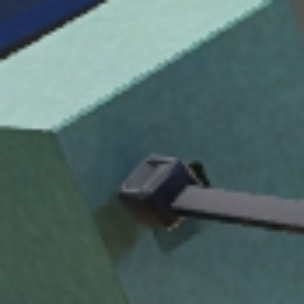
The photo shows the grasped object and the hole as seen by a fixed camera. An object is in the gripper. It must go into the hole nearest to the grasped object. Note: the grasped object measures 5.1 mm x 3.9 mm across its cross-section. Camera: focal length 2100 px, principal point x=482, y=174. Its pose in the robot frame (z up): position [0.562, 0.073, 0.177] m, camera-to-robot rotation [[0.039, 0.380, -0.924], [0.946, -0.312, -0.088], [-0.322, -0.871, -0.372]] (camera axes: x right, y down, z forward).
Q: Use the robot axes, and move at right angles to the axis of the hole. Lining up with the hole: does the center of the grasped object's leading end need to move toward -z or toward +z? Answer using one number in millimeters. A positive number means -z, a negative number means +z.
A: 3.6

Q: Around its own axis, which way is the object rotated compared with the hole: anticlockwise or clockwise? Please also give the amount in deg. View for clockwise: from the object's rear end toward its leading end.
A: 16° anticlockwise

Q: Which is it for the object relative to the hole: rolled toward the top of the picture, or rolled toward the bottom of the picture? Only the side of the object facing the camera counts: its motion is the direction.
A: Down

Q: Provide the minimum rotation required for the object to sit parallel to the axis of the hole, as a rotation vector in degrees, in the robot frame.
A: [0, 0, 1]

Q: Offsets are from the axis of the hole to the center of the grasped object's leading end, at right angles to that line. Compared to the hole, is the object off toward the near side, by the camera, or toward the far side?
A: Toward the near side, 4.5 mm.

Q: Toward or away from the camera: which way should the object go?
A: Away from the camera

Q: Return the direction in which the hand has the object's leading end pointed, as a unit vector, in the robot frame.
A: [-0.74, -0.68, 0.00]

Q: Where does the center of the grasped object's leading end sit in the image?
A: x=142, y=189

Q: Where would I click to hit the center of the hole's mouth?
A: x=181, y=207

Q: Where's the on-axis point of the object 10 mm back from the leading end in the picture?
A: x=209, y=198

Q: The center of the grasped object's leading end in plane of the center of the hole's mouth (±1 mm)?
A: Yes

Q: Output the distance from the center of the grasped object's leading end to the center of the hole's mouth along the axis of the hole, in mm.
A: 0.5

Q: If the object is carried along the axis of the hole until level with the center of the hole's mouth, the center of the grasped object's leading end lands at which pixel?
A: x=139, y=188

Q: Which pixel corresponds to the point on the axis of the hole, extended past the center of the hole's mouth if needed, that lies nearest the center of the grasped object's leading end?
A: x=184, y=207
